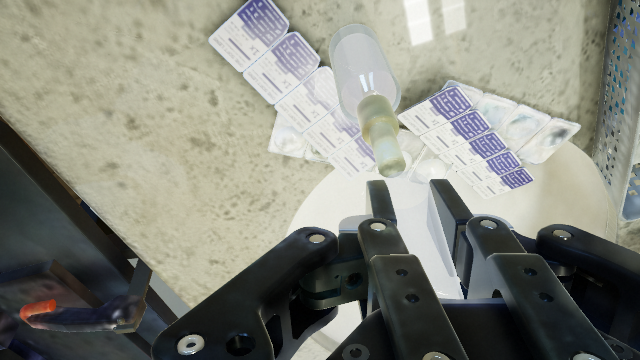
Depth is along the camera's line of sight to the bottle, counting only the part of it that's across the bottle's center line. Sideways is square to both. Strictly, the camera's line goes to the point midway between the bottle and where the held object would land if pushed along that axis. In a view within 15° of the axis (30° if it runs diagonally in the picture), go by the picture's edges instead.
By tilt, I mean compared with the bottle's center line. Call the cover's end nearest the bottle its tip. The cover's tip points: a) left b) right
b
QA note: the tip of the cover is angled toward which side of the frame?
Right
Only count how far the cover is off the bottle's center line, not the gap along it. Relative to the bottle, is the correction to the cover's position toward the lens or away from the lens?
Toward the lens
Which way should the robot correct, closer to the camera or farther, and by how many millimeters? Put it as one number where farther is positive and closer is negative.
-2 mm
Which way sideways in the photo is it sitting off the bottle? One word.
right
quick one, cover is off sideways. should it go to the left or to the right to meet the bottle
to the left
